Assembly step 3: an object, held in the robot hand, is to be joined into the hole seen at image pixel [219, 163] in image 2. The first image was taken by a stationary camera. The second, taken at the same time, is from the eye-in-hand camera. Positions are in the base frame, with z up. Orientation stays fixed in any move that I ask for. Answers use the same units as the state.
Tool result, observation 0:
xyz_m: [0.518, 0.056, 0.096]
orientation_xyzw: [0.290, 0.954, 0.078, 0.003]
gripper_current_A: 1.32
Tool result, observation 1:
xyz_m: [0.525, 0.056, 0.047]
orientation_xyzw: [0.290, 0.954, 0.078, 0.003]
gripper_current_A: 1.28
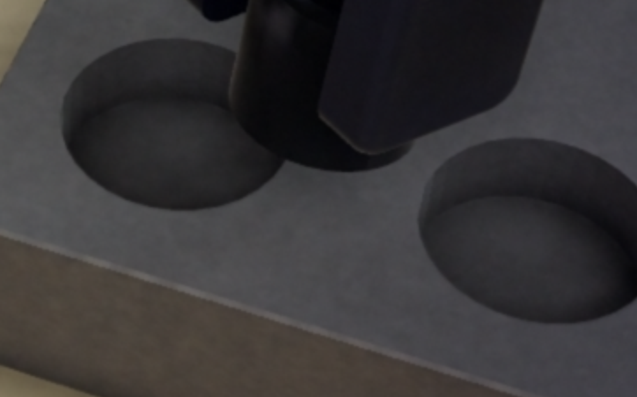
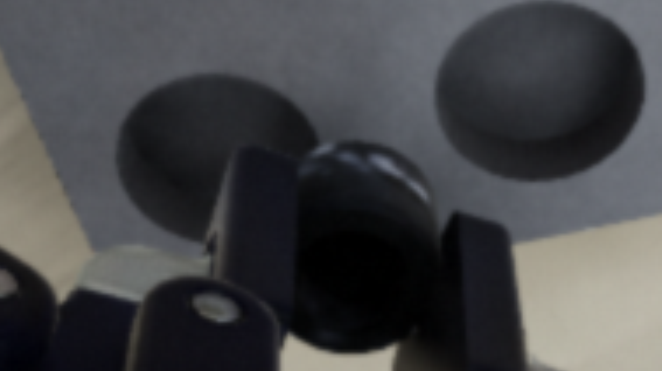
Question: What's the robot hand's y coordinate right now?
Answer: 0.056 m
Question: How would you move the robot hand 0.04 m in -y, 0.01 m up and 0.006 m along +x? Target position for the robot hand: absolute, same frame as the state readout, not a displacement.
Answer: [0.531, 0.016, 0.057]
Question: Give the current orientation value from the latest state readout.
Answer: [0.290, 0.954, 0.078, 0.003]
